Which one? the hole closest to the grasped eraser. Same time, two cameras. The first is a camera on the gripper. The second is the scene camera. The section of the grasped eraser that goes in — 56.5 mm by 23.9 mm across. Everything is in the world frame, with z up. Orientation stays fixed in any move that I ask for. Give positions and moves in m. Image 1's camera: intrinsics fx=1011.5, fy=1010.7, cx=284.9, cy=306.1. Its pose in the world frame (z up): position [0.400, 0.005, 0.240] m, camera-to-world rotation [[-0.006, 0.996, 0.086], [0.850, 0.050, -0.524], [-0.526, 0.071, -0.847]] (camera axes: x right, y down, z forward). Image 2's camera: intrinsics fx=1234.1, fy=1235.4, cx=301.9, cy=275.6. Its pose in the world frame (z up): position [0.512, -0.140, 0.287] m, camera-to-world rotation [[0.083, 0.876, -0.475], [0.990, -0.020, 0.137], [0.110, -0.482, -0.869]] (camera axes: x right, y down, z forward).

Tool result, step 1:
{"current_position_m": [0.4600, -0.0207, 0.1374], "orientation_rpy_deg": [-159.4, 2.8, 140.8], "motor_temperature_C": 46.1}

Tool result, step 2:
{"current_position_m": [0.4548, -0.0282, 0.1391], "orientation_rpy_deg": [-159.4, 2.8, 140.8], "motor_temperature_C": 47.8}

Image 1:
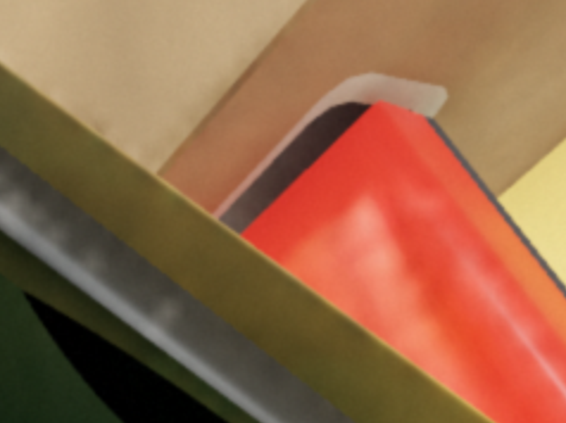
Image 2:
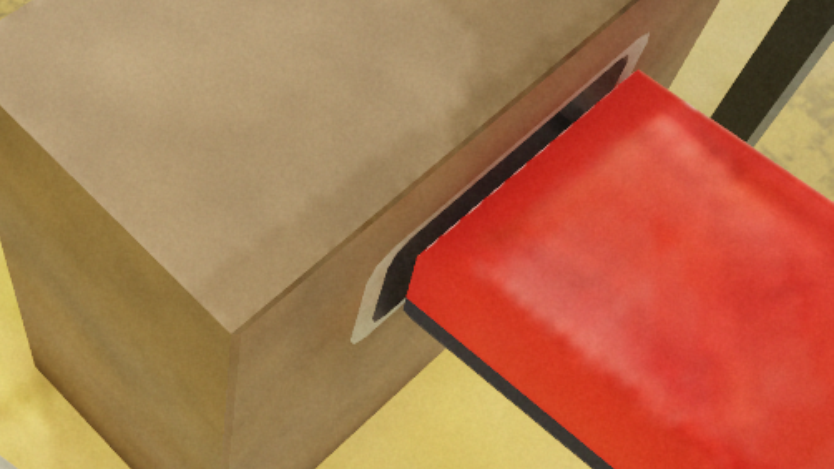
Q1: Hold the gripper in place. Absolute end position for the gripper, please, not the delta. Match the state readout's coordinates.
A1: [0.4548, -0.0282, 0.1391]

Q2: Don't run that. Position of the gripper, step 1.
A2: [0.4600, -0.0207, 0.1374]

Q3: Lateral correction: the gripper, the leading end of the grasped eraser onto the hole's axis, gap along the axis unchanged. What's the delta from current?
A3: [0.0020, -0.0024, 0.0009]

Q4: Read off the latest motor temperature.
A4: 47.8 C
